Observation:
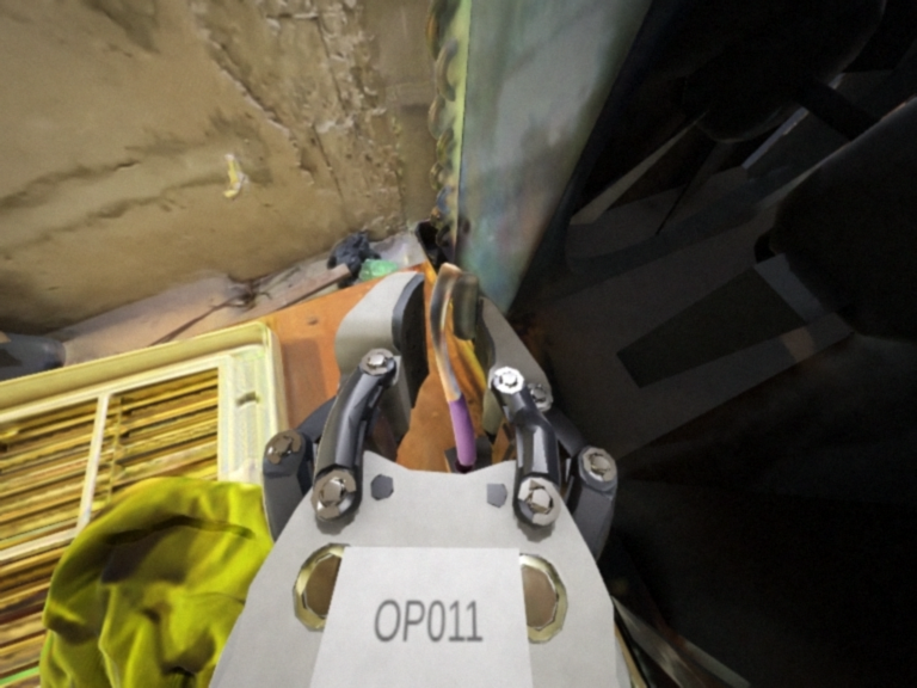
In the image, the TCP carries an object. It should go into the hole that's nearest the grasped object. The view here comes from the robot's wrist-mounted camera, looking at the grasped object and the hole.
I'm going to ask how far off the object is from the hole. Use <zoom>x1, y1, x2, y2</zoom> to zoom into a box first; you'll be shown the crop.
<zoom>410, 380, 530, 500</zoom>
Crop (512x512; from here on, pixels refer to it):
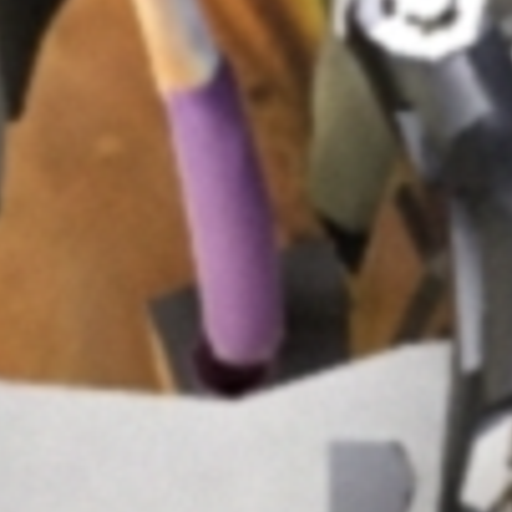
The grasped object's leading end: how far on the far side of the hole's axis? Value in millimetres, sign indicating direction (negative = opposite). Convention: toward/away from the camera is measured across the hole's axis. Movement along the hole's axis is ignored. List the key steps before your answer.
Leading end at [245, 331], hole at [232, 358]
Gap along the axis ≈ 0.5 mm
Pushed straight in, it lands at [245, 333]
Its miss has a component of 23.1 px further from the camera
Scale that way ≈ 5.69 px/mm
Offset = 23.1 / 5.69 = 4.1 mm
So: 4.1
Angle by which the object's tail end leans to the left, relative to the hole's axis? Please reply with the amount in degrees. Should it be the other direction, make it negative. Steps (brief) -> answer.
Leading end at [245, 331]
50 mm back along its center line: [223, 135]
If it were straight, that would be at [225, 141]
The difference has a component of 1.2 px to the left
At about 7.08 px/mm, that's 1.2 / 7.08 = 0.2 mm
Its tail end leans asin(0.2 / 50) = 0° that way
So: 0
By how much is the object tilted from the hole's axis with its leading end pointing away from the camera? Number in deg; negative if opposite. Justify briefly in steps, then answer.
If it were straight, the object would be seen about 30° from end-on
It's seen about 31° from end-on
Its tail end leans 31 - 30 = 1° further from the camera, so its leading end points nearer to the camera
So: -1
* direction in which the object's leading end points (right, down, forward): [0.08, 0.79, 0.60]
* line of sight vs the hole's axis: 29°
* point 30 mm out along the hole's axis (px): [219, 252]
